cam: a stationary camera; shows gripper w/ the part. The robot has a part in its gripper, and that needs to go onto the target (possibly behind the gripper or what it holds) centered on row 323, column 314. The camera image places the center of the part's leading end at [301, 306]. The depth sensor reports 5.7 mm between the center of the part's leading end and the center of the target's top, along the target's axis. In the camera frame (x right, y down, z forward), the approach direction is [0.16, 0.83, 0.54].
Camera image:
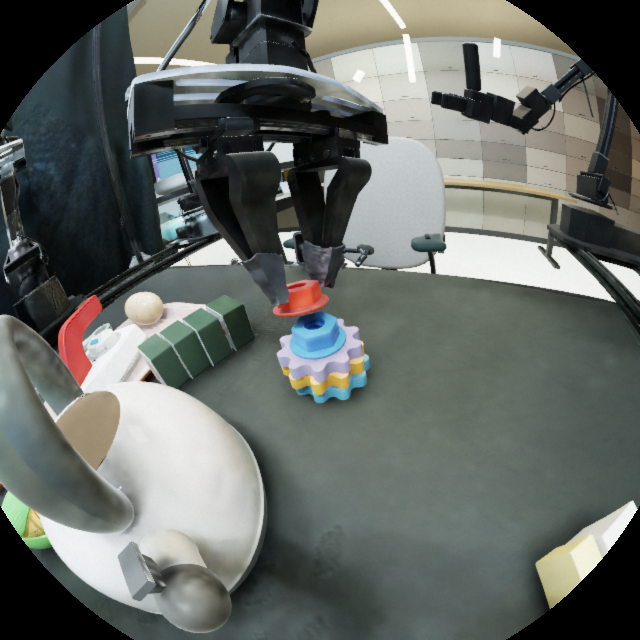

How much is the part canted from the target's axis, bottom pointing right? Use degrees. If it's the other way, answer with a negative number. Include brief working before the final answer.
Bottom at [301, 306]
10 mm back along its center line: [297, 290]
If it were straight, that would be at [297, 291]
The difference has a component of 0.3 px left
At about 1.69 px/mm, that's 0.3 / 1.69 = 0.2 mm
Its upper end leans asin(0.2 / 10) = 1° that way, so its bottom points right
=> 1
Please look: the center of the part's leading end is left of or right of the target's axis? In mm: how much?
Left, 5.4 mm
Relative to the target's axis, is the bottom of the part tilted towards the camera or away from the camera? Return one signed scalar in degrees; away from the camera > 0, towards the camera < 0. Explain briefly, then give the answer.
If it were straight, the part would be seen about 61° from end-on
It's seen about 73° from end-on
Its upper end leans 73 - 61 = 12° away from the camera, so its bottom points towards the camera
=> -12
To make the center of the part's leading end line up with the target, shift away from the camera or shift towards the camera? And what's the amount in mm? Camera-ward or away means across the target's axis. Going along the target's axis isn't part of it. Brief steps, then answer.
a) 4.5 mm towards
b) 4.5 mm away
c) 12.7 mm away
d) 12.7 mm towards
Bottom at [301, 306], target at [314, 323]
Gap along the axis ≈ 5.7 mm
Pushed straight on, it lands at [302, 314]
Its miss has a component of 11.2 px away from the camera
Scale that way ≈ 0.88 px/mm
Offset = 11.2 / 0.88 = 12.7 mm
=> d
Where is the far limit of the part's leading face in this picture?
[300, 298]
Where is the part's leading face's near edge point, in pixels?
[302, 315]
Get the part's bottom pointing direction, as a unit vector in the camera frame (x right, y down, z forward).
[0.20, 0.91, 0.35]
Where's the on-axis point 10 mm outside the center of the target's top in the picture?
[311, 308]
